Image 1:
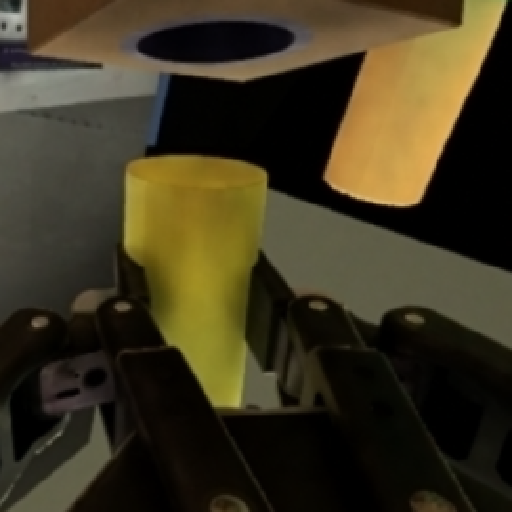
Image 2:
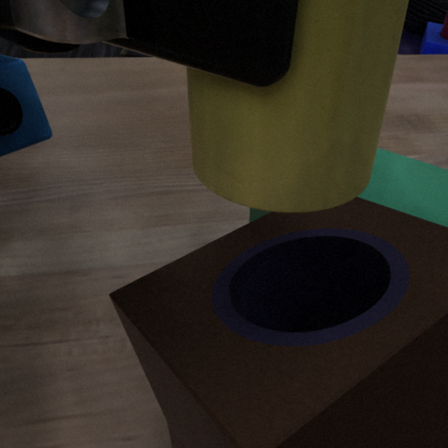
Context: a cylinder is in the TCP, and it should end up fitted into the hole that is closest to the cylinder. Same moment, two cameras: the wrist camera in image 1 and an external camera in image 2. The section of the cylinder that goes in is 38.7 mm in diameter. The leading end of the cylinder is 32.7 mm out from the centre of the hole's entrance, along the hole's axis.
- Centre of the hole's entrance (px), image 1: [213, 45]
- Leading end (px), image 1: [195, 169]
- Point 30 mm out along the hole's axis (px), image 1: [209, 159]
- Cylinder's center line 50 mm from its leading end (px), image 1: [182, 329]
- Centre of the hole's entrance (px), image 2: [307, 277]
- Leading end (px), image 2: [281, 164]
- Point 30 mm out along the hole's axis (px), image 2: [286, 168]
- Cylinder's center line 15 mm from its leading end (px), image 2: [285, 95]
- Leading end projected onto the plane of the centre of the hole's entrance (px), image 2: [305, 286]
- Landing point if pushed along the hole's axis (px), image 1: [198, 46]
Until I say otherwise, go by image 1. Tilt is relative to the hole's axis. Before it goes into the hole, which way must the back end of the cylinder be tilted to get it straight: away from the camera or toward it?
The back end must be tilted 15° toward the camera.
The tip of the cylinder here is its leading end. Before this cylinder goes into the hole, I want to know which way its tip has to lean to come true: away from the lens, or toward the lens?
Away from the lens
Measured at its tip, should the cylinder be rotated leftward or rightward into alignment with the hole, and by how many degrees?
Leftward, 3°
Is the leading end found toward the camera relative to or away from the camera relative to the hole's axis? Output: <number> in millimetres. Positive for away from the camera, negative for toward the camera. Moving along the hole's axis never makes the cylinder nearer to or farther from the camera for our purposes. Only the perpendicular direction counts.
0
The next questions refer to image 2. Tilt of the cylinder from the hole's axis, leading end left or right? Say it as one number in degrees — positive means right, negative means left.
-13
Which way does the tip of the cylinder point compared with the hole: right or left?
Left
